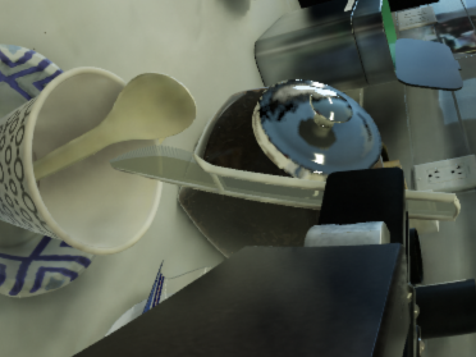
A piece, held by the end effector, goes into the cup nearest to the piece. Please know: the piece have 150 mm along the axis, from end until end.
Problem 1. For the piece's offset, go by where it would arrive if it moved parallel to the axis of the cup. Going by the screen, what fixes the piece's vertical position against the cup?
Bring it higher
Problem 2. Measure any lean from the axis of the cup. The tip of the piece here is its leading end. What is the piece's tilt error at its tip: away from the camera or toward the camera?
The tip is off by 8.3° away from the camera.
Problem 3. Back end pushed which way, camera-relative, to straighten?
Away from the camera.
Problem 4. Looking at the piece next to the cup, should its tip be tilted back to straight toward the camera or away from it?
Its tip should be tilted back toward the camera.
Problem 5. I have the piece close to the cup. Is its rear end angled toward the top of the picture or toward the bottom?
Bottom
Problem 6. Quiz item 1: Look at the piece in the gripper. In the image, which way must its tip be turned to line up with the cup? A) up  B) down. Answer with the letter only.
B
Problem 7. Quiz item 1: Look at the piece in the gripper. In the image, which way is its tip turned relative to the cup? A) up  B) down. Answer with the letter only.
A
